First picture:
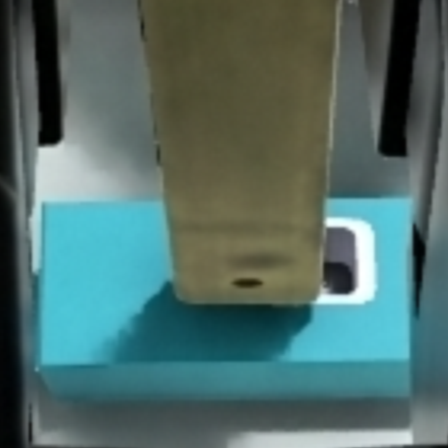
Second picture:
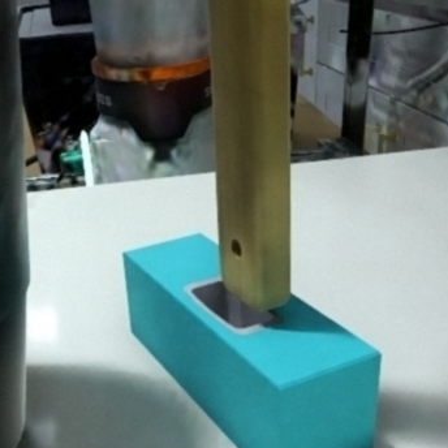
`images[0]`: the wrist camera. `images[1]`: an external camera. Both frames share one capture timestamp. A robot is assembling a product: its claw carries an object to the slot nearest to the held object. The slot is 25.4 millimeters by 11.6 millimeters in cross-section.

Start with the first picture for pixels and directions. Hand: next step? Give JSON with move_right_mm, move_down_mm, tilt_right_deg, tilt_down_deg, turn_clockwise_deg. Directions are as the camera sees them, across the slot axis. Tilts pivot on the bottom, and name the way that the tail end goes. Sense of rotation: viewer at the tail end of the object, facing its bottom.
{"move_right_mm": 4.5, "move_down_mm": -4.1, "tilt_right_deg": -1, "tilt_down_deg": 1, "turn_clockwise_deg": -1}
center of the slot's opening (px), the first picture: (276, 260)
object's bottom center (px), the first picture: (248, 281)
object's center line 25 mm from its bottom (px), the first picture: (247, 235)
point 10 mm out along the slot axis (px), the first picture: (276, 243)
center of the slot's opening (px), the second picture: (229, 303)
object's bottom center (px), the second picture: (252, 297)
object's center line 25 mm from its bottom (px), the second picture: (249, 201)
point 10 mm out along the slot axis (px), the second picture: (228, 267)
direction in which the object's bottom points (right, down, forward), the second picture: [0.09, 0.88, 0.47]
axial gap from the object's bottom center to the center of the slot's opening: 2.5 mm
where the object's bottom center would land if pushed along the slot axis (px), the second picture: (252, 306)
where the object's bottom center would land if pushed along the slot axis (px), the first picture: (248, 285)
